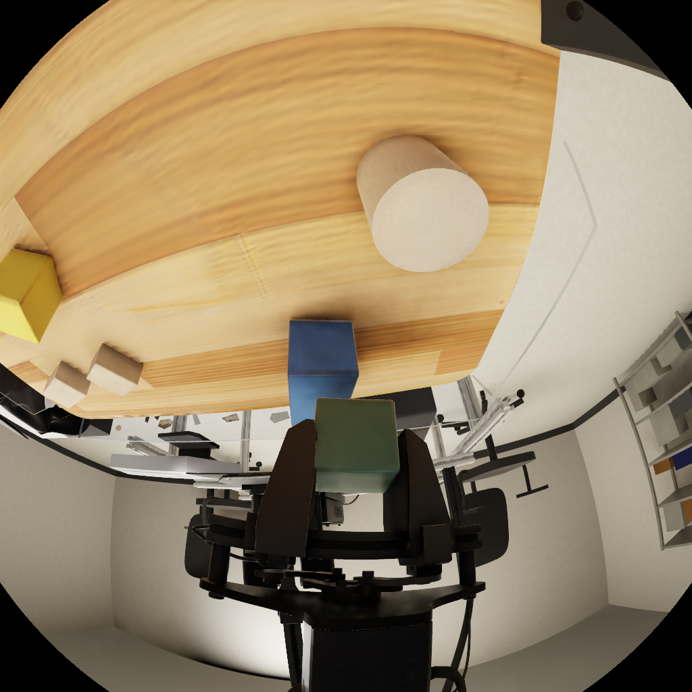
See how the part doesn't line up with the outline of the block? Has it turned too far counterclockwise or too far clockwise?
counterclockwise
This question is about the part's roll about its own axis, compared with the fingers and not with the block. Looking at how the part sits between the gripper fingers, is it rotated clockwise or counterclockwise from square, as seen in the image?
Counterclockwise
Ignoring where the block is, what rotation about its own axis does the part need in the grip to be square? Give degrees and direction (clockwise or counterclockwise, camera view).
7.2° clockwise
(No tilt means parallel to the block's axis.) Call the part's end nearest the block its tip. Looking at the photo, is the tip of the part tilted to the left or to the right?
To the right.
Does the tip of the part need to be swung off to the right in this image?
No.
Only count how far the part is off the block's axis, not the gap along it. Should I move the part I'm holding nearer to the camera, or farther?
I should move it farther.
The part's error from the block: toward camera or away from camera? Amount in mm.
Toward camera, 13 mm.
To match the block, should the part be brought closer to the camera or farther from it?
Farther
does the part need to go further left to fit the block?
yes
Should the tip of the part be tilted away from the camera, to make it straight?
No
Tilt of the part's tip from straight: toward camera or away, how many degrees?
Away, 9.2°
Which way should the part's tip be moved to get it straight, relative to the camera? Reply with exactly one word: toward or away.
toward
